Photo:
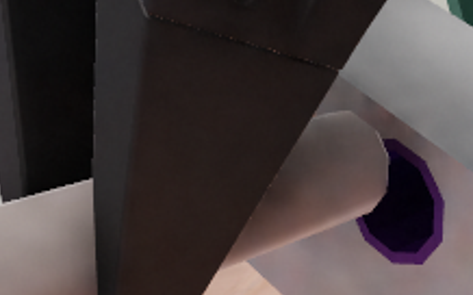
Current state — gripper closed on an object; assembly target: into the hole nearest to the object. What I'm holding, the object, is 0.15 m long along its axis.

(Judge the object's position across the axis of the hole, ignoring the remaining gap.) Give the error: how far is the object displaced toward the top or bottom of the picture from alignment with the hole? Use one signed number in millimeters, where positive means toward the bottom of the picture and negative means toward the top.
-8.5 mm
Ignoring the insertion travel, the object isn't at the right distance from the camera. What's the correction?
Move it farther from the camera.
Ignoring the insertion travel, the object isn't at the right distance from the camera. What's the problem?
It's too close to the camera.
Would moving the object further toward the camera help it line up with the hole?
No
